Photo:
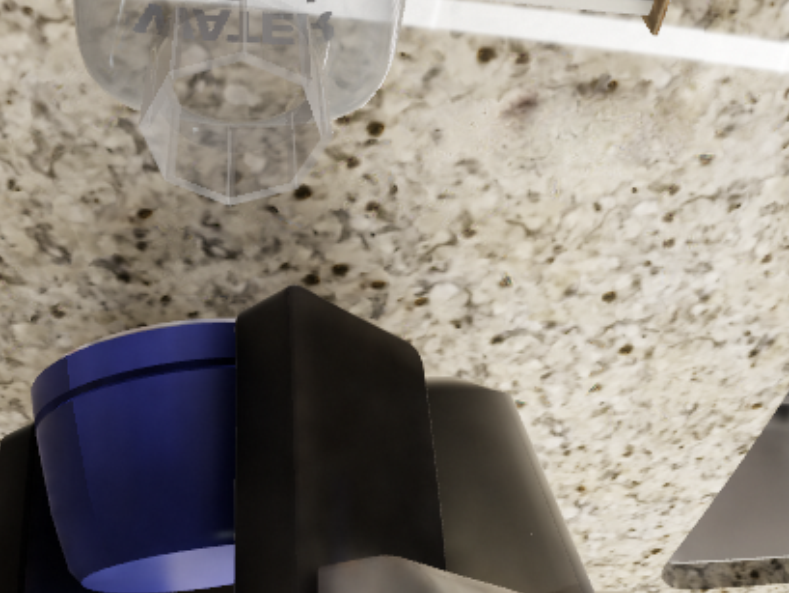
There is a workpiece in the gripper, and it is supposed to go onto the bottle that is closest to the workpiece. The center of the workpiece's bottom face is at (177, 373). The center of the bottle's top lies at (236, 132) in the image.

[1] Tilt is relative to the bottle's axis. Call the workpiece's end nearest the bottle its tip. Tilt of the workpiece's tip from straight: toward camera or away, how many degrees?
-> Toward, 20°

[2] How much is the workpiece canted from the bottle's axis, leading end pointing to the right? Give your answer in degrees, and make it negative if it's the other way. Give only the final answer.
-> -11

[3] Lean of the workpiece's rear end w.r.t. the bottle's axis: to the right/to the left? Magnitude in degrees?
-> right, 11°

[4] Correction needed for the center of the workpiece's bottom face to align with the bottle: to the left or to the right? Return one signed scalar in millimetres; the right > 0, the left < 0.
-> 5.6

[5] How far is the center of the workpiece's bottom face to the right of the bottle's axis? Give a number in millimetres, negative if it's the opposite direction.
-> -5.6

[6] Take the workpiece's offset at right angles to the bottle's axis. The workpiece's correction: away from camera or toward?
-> Toward the camera.

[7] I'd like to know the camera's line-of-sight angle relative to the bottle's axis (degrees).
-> 37°

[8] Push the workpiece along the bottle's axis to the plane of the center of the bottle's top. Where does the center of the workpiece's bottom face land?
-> (194, 135)

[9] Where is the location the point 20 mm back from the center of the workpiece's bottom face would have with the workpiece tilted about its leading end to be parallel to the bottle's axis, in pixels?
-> (165, 532)

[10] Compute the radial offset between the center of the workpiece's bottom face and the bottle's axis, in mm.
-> 5.7 mm
